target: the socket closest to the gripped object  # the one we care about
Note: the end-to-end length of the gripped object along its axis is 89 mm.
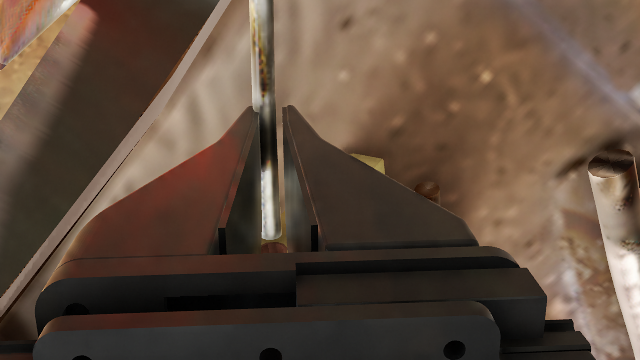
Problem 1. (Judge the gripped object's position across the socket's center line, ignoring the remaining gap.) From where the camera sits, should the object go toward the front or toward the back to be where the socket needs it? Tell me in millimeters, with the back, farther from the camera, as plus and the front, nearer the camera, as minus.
-5.1 mm
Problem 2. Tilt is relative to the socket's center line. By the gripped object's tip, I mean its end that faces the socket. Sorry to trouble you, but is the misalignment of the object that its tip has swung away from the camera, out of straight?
No
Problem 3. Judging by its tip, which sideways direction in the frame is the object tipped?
Left
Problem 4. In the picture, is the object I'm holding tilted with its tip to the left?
Yes
